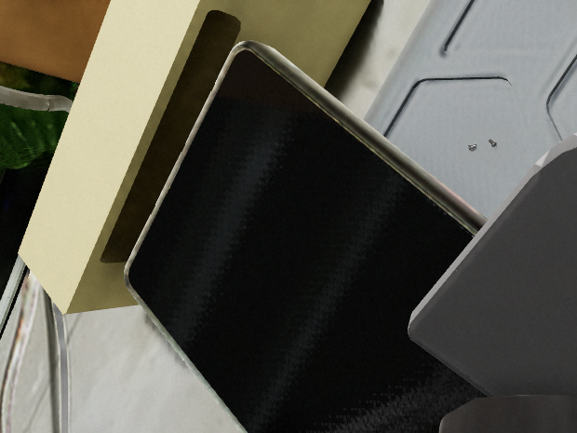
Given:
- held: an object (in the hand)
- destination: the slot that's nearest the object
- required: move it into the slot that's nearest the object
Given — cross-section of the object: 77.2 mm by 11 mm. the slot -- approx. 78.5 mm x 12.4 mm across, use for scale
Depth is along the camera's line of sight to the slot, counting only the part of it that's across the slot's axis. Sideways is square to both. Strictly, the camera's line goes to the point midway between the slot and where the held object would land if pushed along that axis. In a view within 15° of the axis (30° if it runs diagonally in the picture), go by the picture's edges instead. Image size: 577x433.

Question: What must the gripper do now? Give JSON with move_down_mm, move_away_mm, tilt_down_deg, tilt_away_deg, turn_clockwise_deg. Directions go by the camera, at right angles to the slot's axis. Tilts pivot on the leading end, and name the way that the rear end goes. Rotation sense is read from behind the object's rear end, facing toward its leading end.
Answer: {"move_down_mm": 0.2, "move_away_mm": 0.1, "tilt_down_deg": -1, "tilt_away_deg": 0, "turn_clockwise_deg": -1}
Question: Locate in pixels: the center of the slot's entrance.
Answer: (166, 149)
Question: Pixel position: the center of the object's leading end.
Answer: (185, 167)
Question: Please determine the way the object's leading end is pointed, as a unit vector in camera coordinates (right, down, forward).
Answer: [-0.64, -0.64, 0.43]
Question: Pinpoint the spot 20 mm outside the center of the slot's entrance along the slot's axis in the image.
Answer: (209, 191)
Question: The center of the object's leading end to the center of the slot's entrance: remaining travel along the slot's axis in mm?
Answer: 8.9 mm
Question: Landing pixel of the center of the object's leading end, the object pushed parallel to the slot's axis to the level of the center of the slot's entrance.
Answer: (167, 149)
